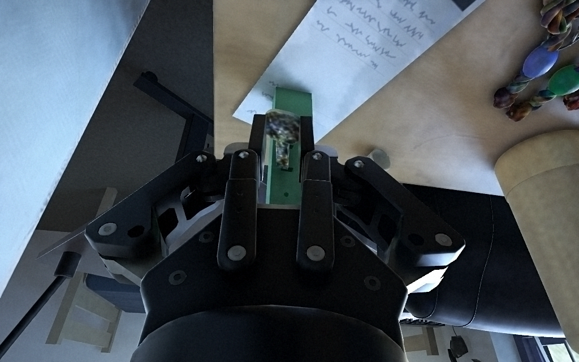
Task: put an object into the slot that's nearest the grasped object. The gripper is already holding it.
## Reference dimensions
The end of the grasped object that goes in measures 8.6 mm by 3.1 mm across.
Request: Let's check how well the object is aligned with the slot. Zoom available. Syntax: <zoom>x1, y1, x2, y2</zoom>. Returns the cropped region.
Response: <zoom>220, 100, 320, 200</zoom>
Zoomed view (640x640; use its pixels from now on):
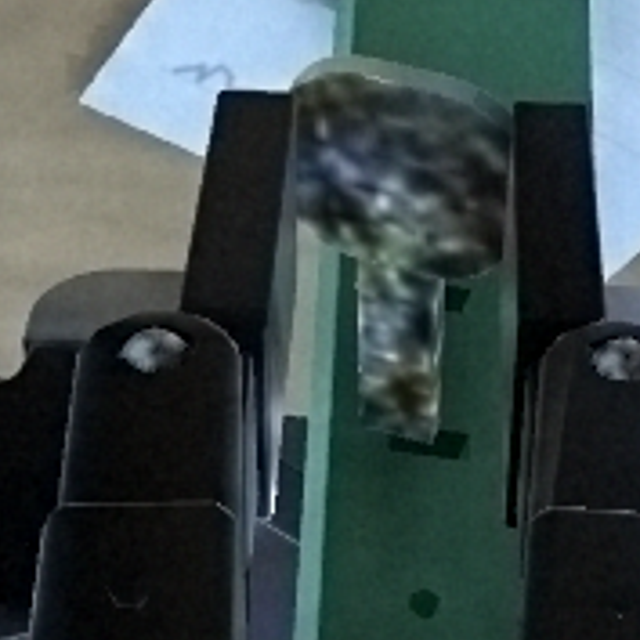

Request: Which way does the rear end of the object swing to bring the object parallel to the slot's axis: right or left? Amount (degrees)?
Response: Right, 11°

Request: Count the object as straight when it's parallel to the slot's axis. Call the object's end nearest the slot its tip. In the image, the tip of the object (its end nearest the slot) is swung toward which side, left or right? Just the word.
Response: right

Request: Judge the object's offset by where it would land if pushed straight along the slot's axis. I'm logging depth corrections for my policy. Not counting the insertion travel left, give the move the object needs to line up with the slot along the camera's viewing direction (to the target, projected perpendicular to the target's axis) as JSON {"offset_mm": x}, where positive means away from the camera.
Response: {"offset_mm": 1.2}

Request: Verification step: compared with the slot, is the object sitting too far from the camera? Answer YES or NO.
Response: NO

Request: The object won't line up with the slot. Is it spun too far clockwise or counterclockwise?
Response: It's spun 15° too far clockwise.

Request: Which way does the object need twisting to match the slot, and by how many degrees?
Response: Counterclockwise, 15°

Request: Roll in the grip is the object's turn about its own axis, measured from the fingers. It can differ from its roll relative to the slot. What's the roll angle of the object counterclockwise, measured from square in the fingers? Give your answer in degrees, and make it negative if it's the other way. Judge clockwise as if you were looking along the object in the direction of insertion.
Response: -14
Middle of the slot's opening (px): (429, 441)
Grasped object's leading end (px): (399, 425)
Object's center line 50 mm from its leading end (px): (405, 104)
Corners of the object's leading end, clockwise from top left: (367, 405), (439, 423), (432, 445), (359, 427)
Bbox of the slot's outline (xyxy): [388, 422, 469, 461]
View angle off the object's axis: 35°
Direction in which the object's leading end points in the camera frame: [-0.03, 0.54, 0.84]
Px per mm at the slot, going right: 8.8
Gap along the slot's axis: 2.7 mm
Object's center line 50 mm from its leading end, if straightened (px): (510, 117)
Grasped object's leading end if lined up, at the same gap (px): (434, 428)
